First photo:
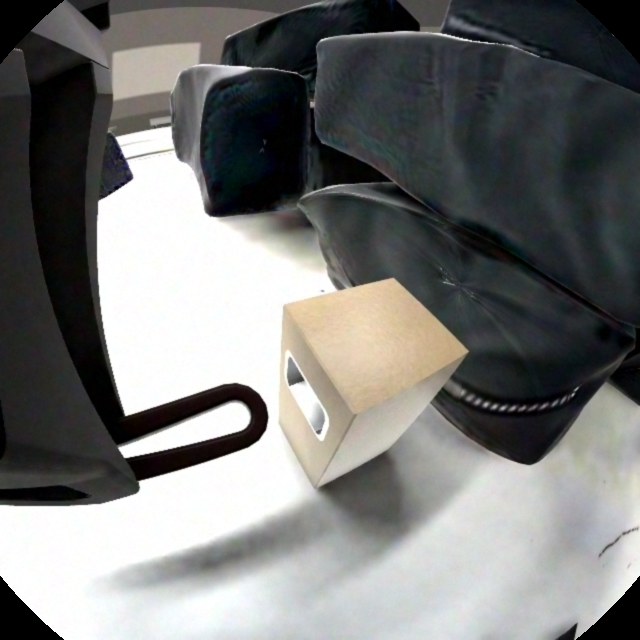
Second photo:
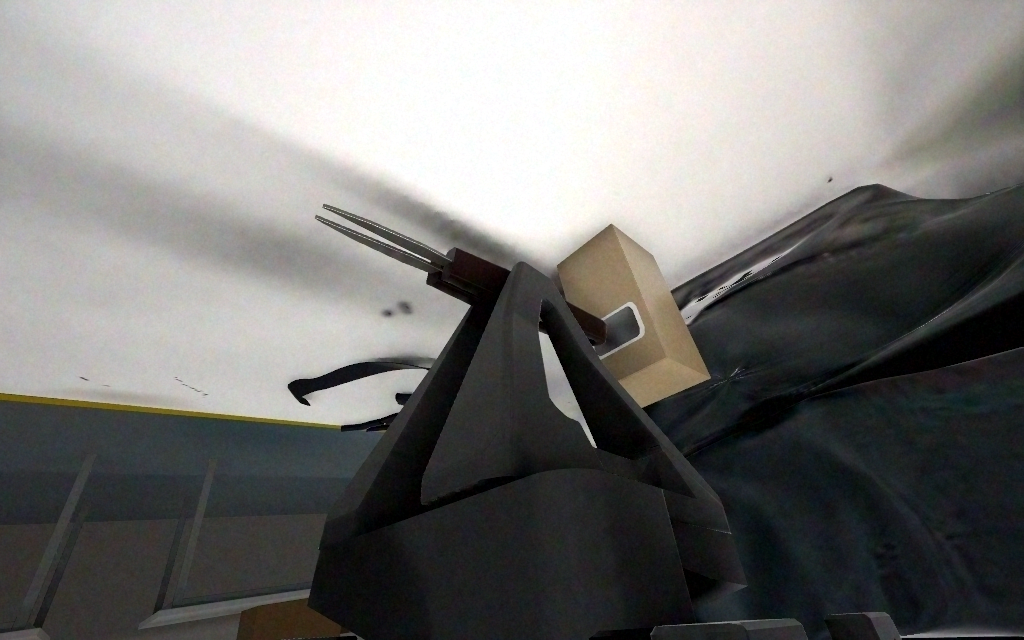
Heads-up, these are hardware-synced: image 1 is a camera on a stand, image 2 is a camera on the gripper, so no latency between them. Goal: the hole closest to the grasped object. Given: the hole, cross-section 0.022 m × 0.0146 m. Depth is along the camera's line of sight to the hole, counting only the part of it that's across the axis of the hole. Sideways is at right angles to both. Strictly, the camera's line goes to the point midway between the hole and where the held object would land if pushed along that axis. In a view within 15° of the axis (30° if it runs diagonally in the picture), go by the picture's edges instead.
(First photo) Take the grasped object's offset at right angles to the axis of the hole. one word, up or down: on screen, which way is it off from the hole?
up

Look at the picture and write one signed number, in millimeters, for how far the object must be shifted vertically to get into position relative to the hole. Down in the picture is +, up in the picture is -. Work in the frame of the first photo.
+1.3 mm

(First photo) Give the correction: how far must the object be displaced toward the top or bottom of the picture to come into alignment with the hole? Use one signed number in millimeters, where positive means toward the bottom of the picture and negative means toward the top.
+1.3 mm

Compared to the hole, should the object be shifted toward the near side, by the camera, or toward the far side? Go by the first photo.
Toward the far side, 5.9 mm.

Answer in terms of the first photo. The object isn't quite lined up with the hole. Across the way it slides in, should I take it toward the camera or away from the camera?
away
